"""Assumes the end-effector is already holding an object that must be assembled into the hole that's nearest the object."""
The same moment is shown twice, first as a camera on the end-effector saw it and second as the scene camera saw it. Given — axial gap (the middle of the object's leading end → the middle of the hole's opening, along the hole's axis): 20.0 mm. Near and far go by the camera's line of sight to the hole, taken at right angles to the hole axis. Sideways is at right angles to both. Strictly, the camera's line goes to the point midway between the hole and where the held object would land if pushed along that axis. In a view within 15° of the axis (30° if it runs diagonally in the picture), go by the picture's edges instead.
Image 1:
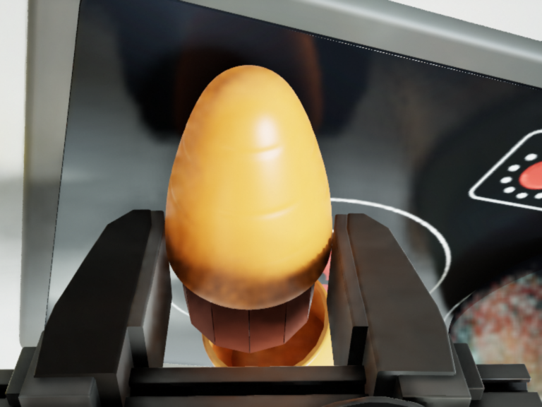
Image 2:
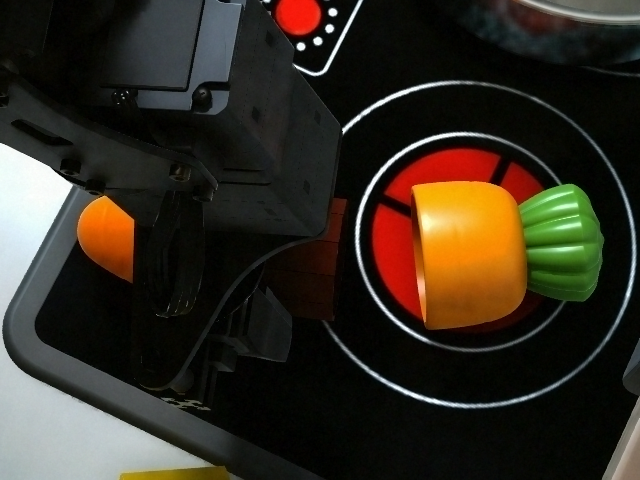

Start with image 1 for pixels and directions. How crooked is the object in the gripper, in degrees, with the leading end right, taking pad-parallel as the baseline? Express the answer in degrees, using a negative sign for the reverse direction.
0
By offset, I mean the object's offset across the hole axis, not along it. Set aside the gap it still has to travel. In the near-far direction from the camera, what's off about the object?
It's too near the camera.
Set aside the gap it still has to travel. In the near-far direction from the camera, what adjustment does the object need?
Move it farther from the camera.
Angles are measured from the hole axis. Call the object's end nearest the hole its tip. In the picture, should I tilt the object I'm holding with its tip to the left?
No
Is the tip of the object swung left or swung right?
It's swung left.
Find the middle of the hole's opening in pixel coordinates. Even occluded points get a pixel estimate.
[265, 318]
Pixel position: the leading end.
[249, 294]
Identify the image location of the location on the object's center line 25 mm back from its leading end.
[249, 234]
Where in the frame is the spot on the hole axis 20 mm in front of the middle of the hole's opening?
[247, 281]
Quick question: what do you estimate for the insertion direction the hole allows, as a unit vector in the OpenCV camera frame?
[0.21, 0.61, 0.76]
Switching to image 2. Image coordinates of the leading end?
[341, 260]
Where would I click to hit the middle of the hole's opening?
[418, 258]
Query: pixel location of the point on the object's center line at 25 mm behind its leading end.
[244, 247]
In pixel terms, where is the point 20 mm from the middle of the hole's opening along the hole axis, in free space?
[341, 265]
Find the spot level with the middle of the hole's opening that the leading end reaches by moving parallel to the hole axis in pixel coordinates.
[419, 252]
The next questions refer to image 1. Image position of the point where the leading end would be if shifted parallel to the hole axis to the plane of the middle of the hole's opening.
[266, 331]
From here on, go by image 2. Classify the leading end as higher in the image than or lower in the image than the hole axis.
Higher
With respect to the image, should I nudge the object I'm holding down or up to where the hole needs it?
down
